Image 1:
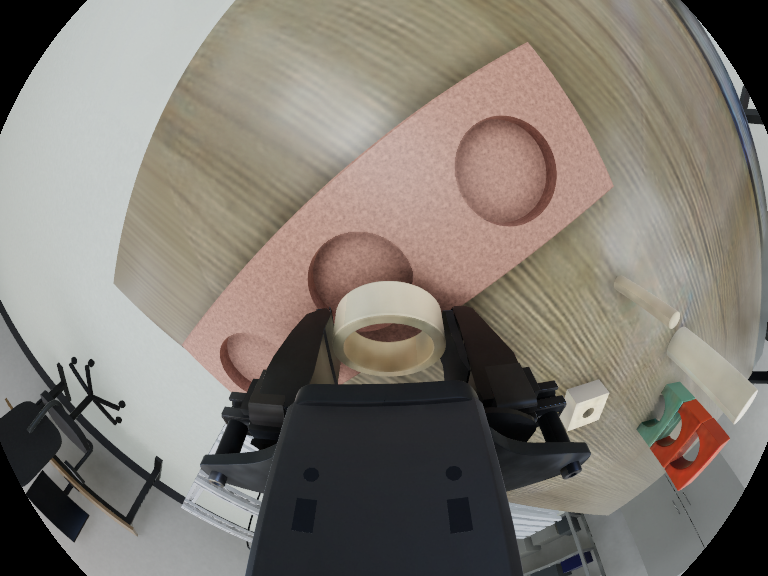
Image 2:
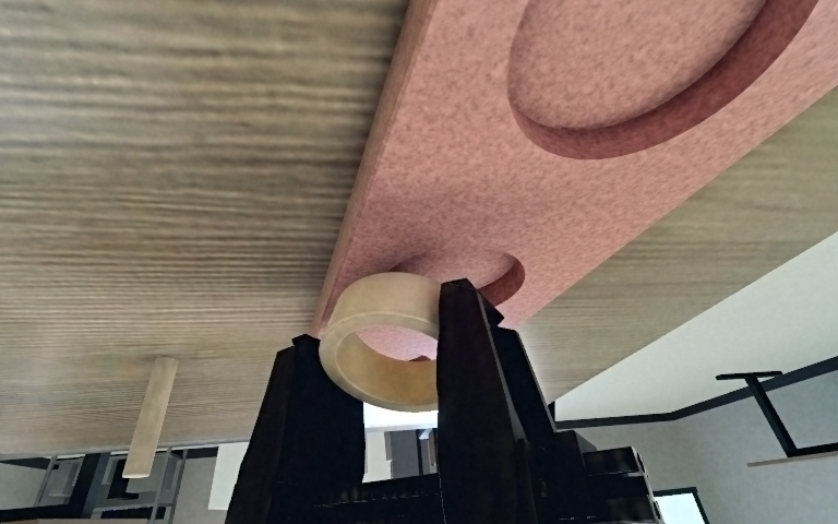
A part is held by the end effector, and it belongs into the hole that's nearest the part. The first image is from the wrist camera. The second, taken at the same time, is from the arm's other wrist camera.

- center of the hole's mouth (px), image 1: (360, 285)
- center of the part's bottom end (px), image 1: (388, 317)
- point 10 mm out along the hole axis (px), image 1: (357, 295)
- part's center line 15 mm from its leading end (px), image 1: (389, 351)
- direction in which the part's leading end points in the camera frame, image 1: [0.00, -0.71, 0.70]
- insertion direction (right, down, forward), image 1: [0.03, -0.38, 0.92]
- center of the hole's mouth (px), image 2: (451, 288)
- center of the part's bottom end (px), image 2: (405, 325)
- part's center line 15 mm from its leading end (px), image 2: (396, 369)
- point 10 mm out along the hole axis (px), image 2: (456, 318)
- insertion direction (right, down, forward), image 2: [-0.09, -0.84, 0.54]
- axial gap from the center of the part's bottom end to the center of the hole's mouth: 12 mm
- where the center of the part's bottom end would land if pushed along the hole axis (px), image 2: (403, 289)
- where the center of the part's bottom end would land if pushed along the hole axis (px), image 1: (389, 304)
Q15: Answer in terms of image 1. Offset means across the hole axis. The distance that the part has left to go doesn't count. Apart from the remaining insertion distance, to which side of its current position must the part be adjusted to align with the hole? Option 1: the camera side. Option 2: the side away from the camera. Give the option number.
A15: 1
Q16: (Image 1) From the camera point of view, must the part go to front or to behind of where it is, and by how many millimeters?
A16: To front, 7 mm
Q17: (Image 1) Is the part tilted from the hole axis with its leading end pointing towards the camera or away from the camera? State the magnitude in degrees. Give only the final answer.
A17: towards, 22 deg
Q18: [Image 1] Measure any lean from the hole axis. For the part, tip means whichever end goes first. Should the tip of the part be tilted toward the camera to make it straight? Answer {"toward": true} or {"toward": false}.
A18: {"toward": false}
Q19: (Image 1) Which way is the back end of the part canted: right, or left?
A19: It's canted right.
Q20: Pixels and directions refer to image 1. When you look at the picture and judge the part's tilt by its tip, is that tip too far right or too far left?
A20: The tip is too far left.
